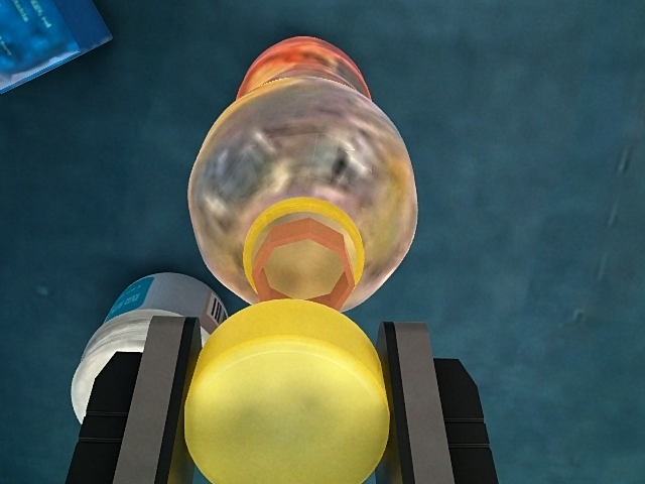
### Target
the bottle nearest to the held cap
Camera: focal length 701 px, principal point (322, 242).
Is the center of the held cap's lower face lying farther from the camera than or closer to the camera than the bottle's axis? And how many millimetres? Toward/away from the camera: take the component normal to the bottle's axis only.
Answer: closer, 8 mm
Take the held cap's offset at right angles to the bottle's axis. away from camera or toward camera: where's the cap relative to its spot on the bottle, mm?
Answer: toward camera, 8 mm
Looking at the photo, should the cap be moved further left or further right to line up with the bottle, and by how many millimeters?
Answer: Further right, 2 mm
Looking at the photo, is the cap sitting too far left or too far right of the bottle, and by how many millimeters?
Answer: Too far left, 2 mm
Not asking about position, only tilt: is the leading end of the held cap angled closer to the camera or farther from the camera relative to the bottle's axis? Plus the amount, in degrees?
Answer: farther, 1 degree
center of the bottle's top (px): (303, 280)
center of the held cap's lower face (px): (289, 379)
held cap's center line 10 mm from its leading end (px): (287, 416)
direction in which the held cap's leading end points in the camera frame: [-0.01, -0.37, 0.93]
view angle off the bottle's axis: 26 degrees
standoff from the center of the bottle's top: 52 mm
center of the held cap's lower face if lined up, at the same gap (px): (303, 420)
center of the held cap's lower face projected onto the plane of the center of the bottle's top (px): (293, 248)
